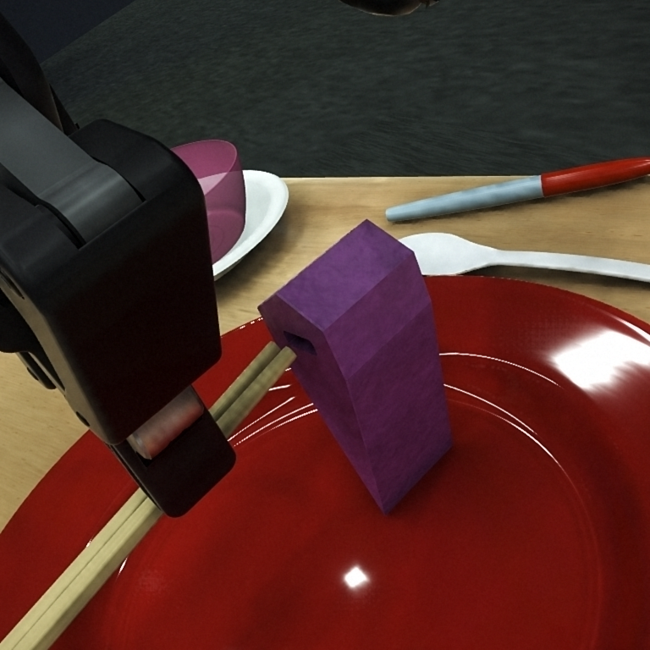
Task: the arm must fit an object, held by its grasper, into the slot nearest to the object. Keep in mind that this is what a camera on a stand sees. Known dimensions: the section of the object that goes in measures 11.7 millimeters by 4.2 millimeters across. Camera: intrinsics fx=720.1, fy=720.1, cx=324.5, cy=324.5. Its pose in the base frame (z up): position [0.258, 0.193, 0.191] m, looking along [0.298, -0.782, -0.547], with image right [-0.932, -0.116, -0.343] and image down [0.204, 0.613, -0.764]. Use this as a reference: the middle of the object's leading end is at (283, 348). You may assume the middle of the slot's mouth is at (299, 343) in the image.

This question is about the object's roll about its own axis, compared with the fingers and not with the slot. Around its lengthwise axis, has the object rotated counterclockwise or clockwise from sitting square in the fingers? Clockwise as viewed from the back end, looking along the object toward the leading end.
counterclockwise
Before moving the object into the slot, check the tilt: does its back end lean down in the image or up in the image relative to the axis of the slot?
down
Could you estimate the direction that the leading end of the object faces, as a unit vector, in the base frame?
[-0.64, -0.75, 0.17]
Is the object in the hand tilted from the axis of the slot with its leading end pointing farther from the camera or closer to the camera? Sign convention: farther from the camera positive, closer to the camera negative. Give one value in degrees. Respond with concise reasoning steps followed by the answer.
If it were straight, the object would be seen about 70° from end-on
It's seen about 76° from end-on
Its back end leans 76 - 70 = 6° farther from the camera, so its leading end points closer to the camera
Final answer: -6
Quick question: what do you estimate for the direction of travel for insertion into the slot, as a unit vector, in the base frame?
[-0.64, -0.77, 0.00]
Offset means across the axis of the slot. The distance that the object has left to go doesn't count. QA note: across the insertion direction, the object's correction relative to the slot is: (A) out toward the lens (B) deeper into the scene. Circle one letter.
A
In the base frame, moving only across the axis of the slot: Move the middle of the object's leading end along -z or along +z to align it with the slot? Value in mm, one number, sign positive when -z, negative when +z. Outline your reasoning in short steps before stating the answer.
Move down in the image ≈ 1.7 mm, along [-0.46, 0.38, -0.81]
Move farther from the camera ≈ -1.4 mm, along [0.62, -0.52, -0.59]
z: 1.7 × -0.81 + -1.4 × -0.59 = -0.6 mm
Final answer: 0.6
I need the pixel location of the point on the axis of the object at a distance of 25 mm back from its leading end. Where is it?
(223, 418)
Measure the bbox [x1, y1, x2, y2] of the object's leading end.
[270, 341, 297, 356]
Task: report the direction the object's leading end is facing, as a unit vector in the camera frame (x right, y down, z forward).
[0.62, -0.72, 0.30]
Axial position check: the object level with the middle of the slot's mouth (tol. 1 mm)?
no
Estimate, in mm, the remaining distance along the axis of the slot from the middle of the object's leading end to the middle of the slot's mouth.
4.2 mm
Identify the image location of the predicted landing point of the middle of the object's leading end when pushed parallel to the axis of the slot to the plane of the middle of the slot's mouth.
(294, 339)
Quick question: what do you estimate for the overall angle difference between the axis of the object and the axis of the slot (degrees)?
10
